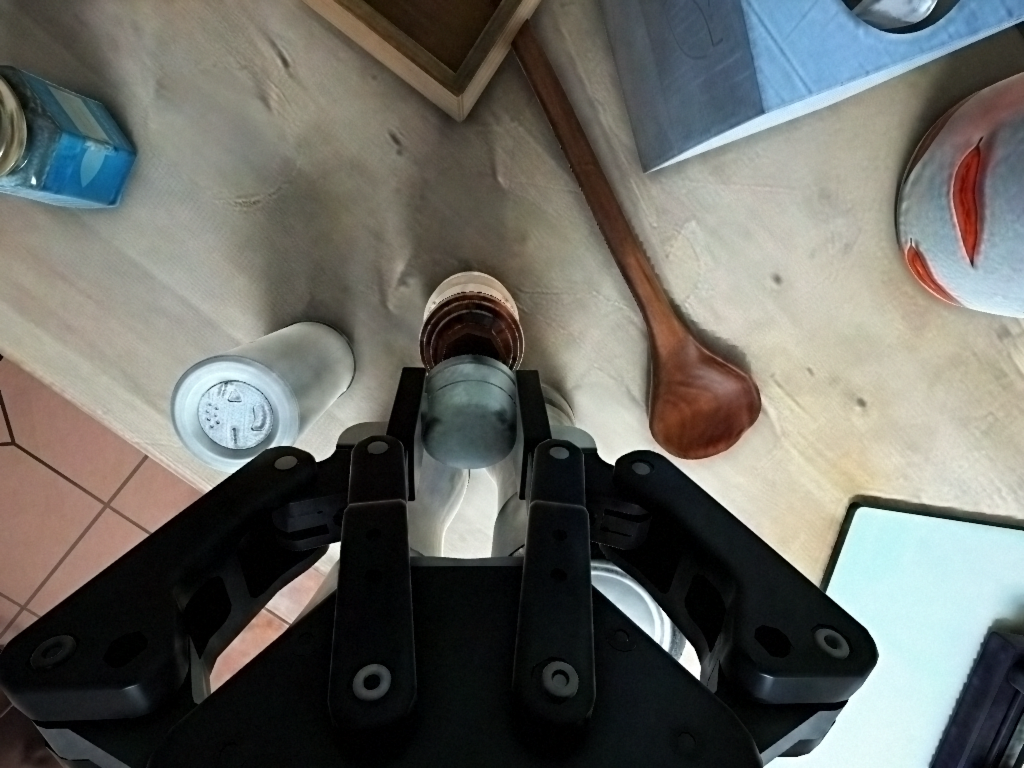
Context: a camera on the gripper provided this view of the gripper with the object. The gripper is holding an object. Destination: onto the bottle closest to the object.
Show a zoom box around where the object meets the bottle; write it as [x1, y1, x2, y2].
[390, 250, 590, 450]
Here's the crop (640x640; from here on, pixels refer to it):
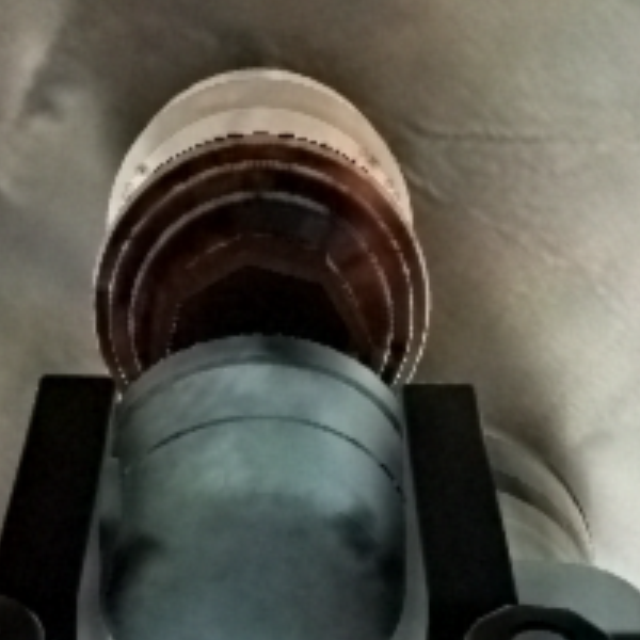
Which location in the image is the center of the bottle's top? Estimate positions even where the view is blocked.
[261, 363]
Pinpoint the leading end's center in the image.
[258, 450]
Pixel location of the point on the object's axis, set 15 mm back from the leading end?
[255, 563]
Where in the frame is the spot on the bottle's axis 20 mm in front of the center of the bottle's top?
[260, 404]
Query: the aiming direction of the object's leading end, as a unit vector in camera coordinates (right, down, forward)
[-0.04, -0.67, 0.74]
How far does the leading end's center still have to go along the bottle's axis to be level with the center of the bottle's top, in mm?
Unclear from nearly end-on: probably 16 to 35 mm. A look from the side would help.
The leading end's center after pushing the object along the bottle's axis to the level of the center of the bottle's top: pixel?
[259, 403]
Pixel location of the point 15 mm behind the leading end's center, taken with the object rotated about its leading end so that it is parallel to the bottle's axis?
[257, 493]
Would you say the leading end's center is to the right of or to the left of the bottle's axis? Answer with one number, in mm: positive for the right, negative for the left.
-0.2
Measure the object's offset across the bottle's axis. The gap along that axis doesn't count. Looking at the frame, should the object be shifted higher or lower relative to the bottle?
Higher
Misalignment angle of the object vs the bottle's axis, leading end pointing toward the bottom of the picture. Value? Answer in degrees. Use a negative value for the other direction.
-28
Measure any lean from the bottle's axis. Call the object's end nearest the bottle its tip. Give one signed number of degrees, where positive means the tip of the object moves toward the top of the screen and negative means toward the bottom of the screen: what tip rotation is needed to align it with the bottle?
-28
